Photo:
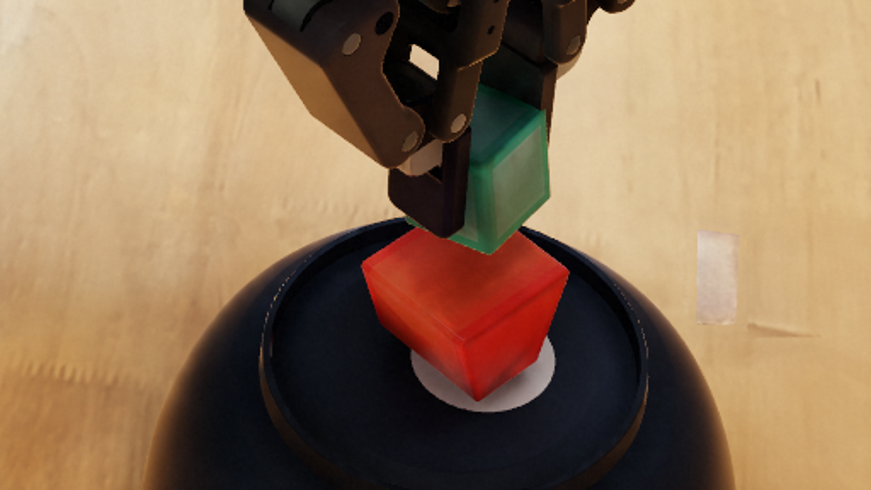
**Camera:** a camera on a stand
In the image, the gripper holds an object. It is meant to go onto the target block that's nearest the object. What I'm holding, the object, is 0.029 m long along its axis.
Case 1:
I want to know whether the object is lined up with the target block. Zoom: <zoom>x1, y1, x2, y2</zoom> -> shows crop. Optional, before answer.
<zoom>280, 0, 710, 430</zoom>
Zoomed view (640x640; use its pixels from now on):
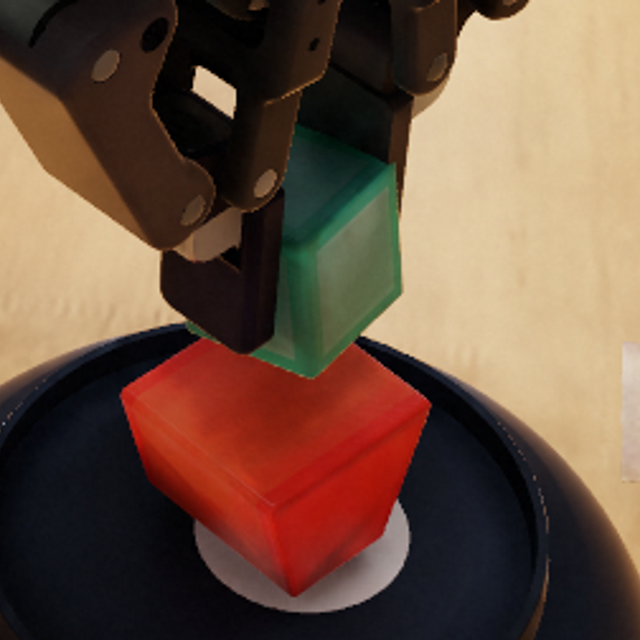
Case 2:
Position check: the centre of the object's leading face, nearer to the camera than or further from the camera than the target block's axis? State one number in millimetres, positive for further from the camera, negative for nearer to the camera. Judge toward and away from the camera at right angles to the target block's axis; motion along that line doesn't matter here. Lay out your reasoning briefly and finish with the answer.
Lower end at x=295, y=313, target block at x=276, y=394
Gap along the axis ≈ 14.5 mm
Pushed straight on, it lands at x=289, y=371
Its miss has a component of 24.2 px further from the camera
Scale that way ≈ 4.09 px/mm
Offset = 24.2 / 4.09 = 5.9 mm
Answer: 5.9
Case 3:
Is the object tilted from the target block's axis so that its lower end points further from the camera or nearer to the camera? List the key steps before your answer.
Lower end at x=295, y=313
20 mm back along its center line: x=287, y=221
If it were straight, that would be at x=304, y=229
The difference has a component of 8.3 px further from the camera
At about 4.06 px/mm, that's 8.3 / 4.06 = 2.0 mm
Its top leans asin(2.0 / 20) = 6° that way, so its lower end points nearer to the camera
Answer: Nearer
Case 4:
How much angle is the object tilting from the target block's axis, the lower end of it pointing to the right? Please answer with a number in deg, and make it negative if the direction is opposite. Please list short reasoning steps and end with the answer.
Lower end at x=295, y=313
20 mm back along its center line: x=287, y=221
If it were straight, that would be at x=304, y=229
The difference has a component of 17.6 px to the left
At about 5.91 px/mm, that's 17.6 / 5.91 = 3.0 mm
Its top leans asin(3.0 / 20) = 9° that way, so its lower end points to the right
Answer: 9
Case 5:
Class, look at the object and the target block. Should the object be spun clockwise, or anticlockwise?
clockwise
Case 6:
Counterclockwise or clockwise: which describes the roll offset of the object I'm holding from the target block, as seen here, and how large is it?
Counterclockwise, 10°.
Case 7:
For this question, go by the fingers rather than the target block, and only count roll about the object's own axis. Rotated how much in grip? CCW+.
+8°
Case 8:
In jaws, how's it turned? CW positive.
-8°
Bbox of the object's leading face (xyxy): [183, 245, 407, 383]
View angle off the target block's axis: 44°
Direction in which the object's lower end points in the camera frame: [0.08, 0.77, 0.63]
